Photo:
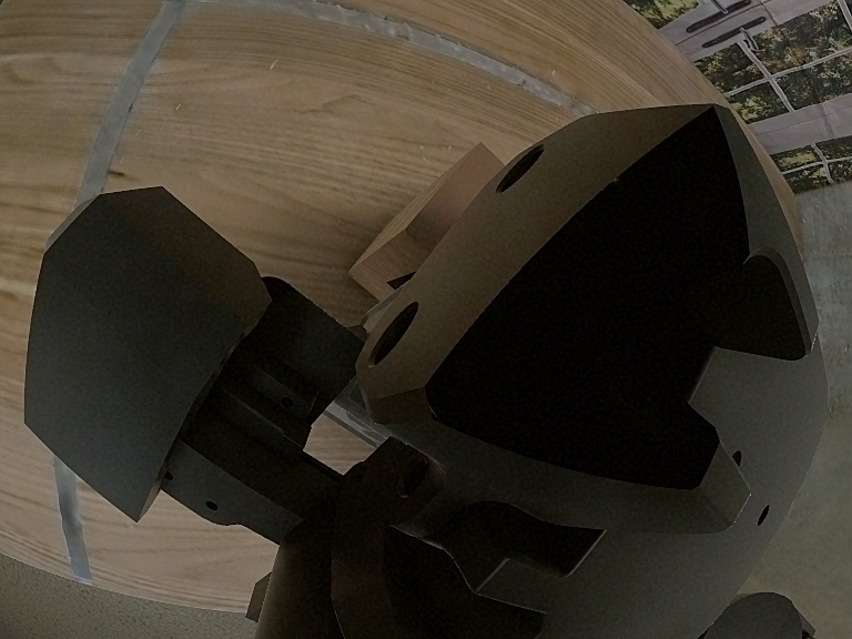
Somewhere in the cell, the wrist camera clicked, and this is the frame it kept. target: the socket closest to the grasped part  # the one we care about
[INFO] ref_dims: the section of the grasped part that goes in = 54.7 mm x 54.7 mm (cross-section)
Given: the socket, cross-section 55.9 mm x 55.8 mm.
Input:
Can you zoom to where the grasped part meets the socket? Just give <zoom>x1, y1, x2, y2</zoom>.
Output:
<zoom>290, 190, 560, 460</zoom>
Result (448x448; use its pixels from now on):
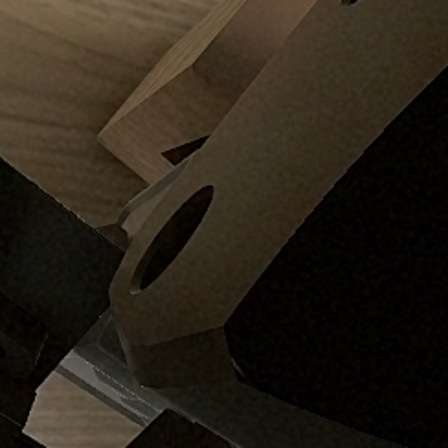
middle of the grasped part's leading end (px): (239, 236)
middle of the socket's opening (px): (261, 208)
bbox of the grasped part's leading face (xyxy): [129, 142, 372, 302]
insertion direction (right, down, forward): [0.58, -0.79, 0.21]
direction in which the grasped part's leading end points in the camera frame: [0.47, -0.77, 0.44]
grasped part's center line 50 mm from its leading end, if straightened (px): (131, 385)
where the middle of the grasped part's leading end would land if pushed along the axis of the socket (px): (260, 207)

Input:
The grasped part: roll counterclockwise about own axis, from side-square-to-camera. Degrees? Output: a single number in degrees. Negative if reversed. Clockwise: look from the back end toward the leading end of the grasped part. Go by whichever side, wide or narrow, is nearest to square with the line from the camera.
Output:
-18

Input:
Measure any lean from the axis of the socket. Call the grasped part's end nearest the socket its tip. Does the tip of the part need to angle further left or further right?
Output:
Further right

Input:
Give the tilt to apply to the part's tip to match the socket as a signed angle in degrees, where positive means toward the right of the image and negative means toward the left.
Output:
+5°

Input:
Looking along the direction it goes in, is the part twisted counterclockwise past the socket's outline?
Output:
Yes.

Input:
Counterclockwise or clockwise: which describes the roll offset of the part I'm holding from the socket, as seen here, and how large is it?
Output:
Counterclockwise, 2°.

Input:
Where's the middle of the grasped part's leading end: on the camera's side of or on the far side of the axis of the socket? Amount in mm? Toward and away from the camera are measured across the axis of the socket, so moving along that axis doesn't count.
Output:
camera's side, 0.5 mm

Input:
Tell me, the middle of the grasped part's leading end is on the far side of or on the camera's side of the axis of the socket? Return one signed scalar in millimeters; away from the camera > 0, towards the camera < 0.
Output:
-0.5

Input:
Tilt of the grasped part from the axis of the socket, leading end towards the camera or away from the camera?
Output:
away

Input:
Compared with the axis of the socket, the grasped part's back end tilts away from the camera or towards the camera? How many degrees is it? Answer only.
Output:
towards, 13°
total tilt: 14°
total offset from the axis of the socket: 0.6 mm
